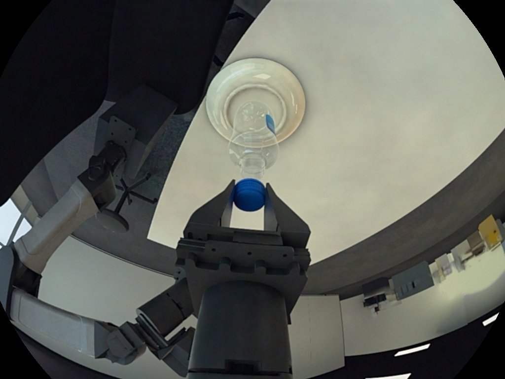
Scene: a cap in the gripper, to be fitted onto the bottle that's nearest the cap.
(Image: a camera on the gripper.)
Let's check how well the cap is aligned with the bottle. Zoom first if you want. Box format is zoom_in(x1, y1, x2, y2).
zoom_in(210, 130, 310, 230)
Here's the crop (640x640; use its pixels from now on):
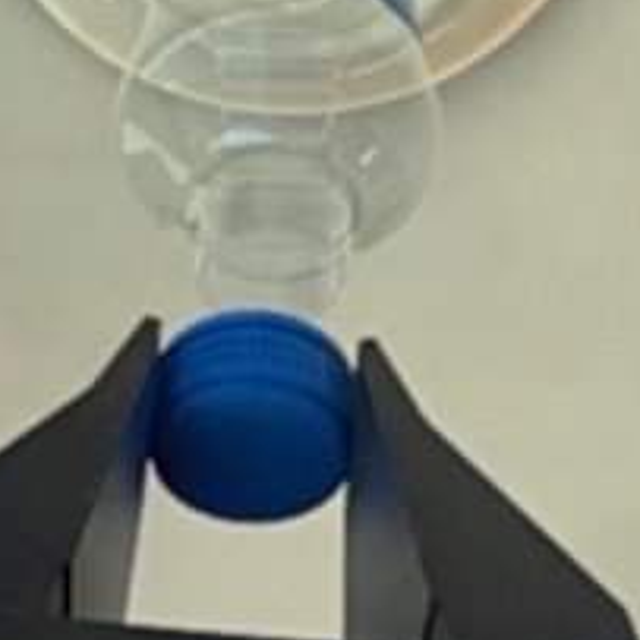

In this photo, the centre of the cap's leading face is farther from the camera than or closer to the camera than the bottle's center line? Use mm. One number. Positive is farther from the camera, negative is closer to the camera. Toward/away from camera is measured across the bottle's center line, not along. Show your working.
Leading end at [253, 386], bottle at [272, 279]
Gap along the axis ≈ 23.0 mm
Pushed straight on, it lands at [258, 285]
Its miss has a component of 7.0 px farther from the camera
Scale that way ≈ 4.27 px/mm
Offset = 7.0 / 4.27 = 1.6 mm
Answer: 1.6

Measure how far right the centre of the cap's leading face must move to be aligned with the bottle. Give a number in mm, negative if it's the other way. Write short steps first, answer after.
Leading end at [253, 386], bottle at [272, 279]
Gap along the axis ≈ 23.0 mm
Pushed straight on, it lands at [258, 285]
Its miss has a component of 13.6 px left
Scale that way ≈ 5.87 px/mm
Offset = 13.6 / 5.87 = 2.3 mm
Answer: 2.3

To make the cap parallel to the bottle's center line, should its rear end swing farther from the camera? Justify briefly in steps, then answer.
If it were straight, the cap would be seen about 48° from end-on
It's seen about 44° from end-on
Its rear end leans 48 - 44 = 4° closer to the camera, so its leading end points farther from the camera
Answer: Yes

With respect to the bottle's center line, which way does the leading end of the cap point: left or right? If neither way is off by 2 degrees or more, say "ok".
ok

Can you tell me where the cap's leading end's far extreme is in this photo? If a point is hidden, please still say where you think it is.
[251, 455]

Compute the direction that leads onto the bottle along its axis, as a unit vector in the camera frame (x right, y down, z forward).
[0.02, -0.74, 0.67]

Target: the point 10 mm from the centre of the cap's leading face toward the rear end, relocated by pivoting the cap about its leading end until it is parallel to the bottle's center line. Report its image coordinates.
[251, 434]

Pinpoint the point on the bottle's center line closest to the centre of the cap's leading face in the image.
[268, 379]
